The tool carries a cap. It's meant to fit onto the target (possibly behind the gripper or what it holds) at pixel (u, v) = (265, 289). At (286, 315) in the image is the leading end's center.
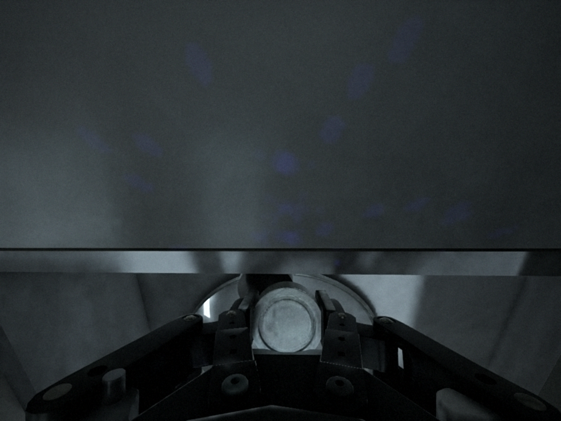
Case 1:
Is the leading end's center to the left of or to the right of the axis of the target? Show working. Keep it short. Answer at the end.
Leading end at (286, 315), target at (265, 289)
Gap along the axis ≈ 24.2 mm
Pushed straight on, it lands at (286, 288)
Its miss has a component of 20.1 px to the right
Scale that way ≈ 1.42 px/mm
Offset = 20.1 / 1.42 = 14.2 mm
=> right

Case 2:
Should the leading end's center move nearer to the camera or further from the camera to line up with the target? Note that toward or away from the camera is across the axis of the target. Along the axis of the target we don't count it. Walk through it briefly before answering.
Leading end at (286, 315), target at (265, 289)
Gap along the axis ≈ 24.2 mm
Pushed straight on, it lands at (286, 288)
Its miss has a component of 1.8 px nearer to the camera
Scale that way ≈ 1.17 px/mm
Offset = 1.8 / 1.17 = 1.5 mm
=> further

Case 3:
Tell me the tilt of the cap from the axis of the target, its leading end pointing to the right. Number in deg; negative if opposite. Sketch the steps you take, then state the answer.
Leading end at (286, 315)
10 mm back along its center line: (286, 322)
If it were straight, that would be at (286, 328)
The difference has a component of 0.4 px to the left
At about 1.78 px/mm, that's 0.4 / 1.78 = 0.2 mm
Its rear end leans asin(0.2 / 10) = 1° that way, so its leading end points to the right
=> 1

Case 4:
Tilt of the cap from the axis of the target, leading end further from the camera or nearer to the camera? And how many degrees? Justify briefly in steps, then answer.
If it were straight, the cap would be seen about 44° from end-on
It's seen about 22° from end-on
Its rear end leans 44 - 22 = 22° nearer to the camera, so its leading end points further from the camera
=> further, 22°
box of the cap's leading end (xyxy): [253, 281, 319, 349]
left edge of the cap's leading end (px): (253, 313)
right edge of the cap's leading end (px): (320, 316)
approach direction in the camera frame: [0.01, -0.34, 0.94]
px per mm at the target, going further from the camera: 1.2
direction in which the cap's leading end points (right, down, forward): [0.01, 0.04, 1.00]
